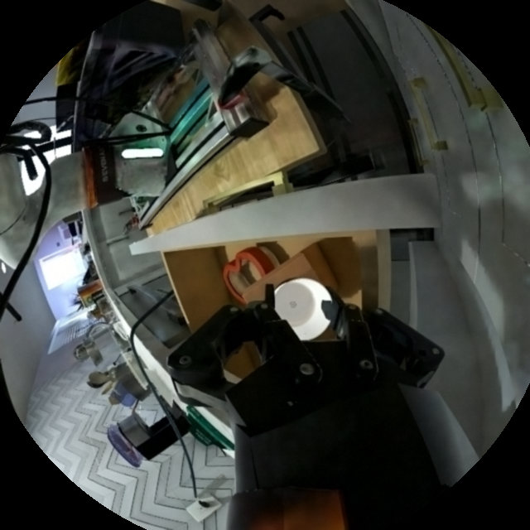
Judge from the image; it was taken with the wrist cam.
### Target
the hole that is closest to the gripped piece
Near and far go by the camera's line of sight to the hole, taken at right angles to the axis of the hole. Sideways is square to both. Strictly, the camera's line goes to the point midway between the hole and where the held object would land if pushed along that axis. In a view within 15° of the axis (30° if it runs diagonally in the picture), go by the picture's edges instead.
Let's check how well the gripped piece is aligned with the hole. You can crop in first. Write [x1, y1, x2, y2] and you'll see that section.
[250, 260, 350, 360]
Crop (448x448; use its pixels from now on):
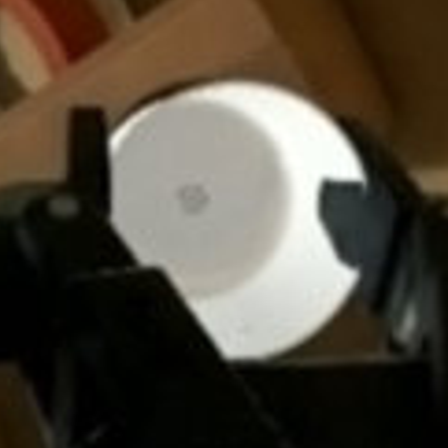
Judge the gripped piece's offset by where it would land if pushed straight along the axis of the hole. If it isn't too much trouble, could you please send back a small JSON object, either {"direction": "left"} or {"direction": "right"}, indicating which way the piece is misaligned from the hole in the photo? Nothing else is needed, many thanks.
{"direction": "left"}
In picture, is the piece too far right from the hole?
No
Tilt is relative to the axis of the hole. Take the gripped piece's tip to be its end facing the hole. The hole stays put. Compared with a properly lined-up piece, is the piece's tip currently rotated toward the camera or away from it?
The tip is rotated 12.4° away from the camera.
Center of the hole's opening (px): (200, 180)
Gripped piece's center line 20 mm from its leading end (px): (207, 207)
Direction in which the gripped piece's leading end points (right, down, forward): [-0.01, 0.11, 0.99]
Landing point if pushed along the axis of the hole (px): (185, 185)
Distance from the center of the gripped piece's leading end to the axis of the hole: 3.7 mm
